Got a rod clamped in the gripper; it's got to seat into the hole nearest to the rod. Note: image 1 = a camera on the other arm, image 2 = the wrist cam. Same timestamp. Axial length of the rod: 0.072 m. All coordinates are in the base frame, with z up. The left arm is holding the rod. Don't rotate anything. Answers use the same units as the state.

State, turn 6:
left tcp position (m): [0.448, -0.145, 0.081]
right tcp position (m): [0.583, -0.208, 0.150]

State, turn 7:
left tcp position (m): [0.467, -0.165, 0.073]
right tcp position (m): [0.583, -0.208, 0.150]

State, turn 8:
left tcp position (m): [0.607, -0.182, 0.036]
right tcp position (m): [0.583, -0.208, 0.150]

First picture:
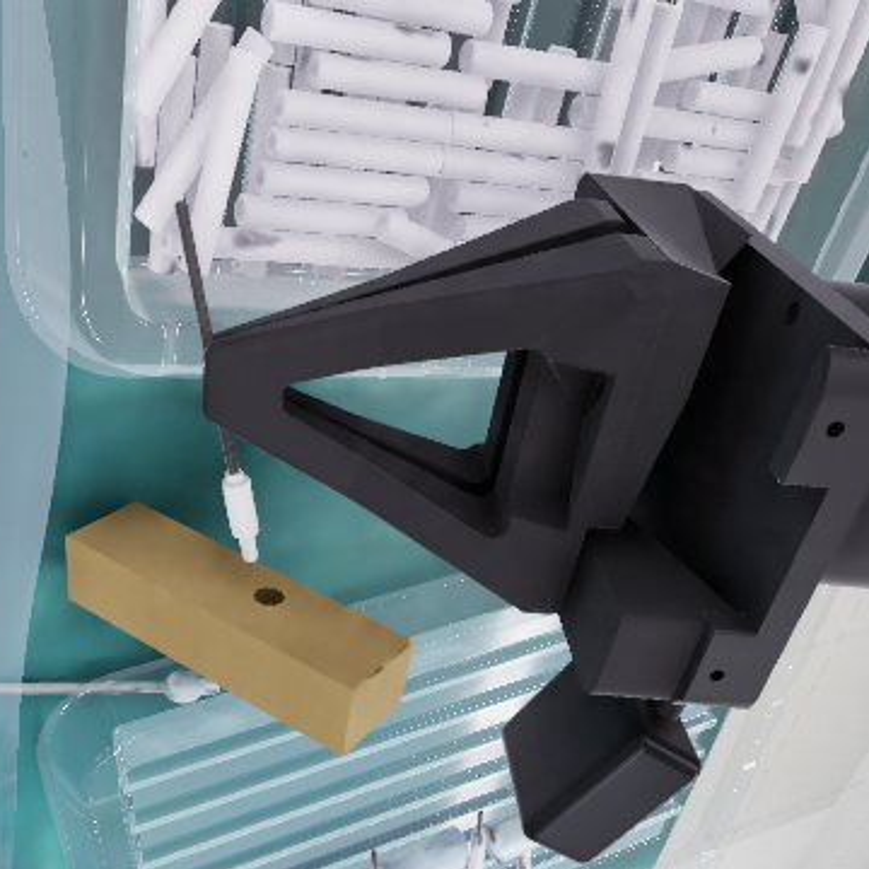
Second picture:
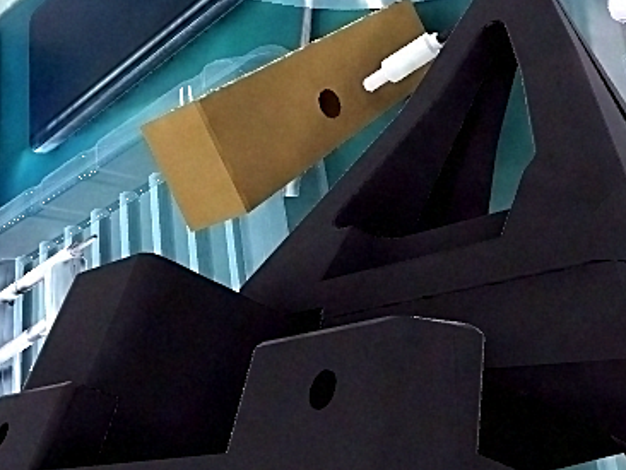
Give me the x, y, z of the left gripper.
[0.607, -0.182, 0.036]
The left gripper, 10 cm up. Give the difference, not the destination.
[0.000, 0.000, 0.100]
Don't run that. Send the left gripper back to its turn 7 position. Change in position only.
[-0.140, 0.017, 0.037]
